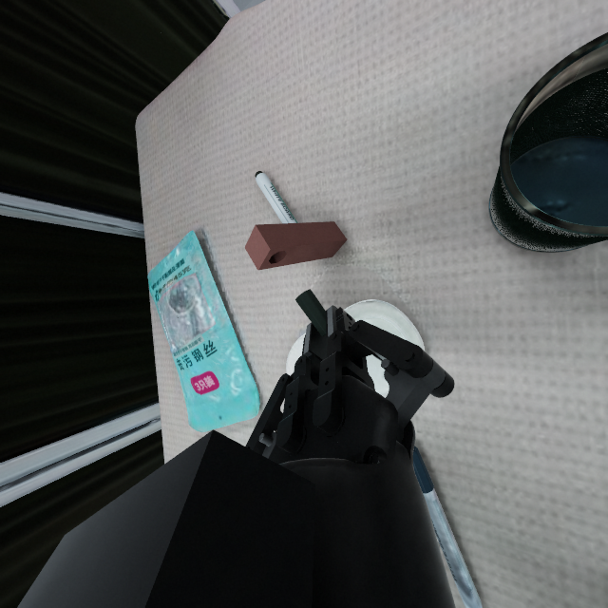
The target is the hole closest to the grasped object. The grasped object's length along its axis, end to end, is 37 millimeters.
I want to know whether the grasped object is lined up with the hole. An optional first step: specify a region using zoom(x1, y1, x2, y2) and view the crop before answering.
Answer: zoom(220, 240, 360, 380)
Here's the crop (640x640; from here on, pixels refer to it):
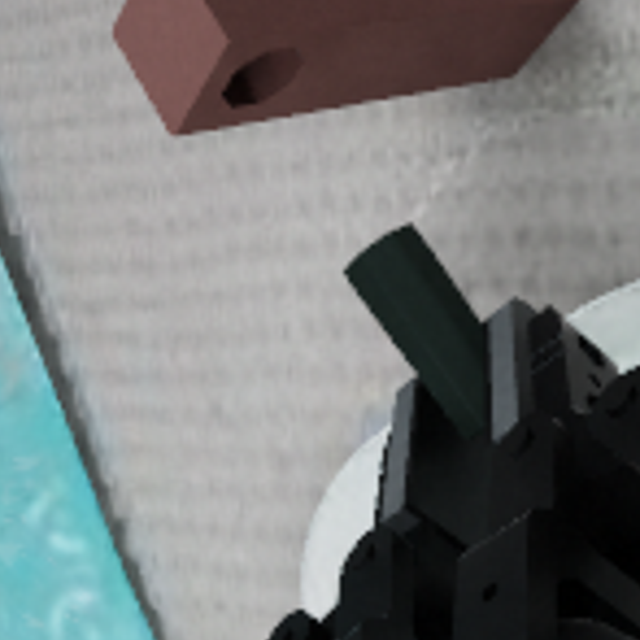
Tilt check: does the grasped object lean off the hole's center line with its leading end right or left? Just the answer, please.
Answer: Left
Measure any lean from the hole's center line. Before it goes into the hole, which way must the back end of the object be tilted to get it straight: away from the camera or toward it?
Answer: The back end must be tilted 5° toward the camera.
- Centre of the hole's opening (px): (263, 78)
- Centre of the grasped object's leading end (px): (378, 249)
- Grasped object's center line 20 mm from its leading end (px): (443, 340)
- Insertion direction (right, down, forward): [-0.50, -0.82, 0.26]
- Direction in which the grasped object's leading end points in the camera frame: [-0.57, -0.80, 0.17]
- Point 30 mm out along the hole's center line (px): (342, 207)
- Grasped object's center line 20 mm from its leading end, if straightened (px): (437, 343)
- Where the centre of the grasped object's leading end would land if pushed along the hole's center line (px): (269, 72)
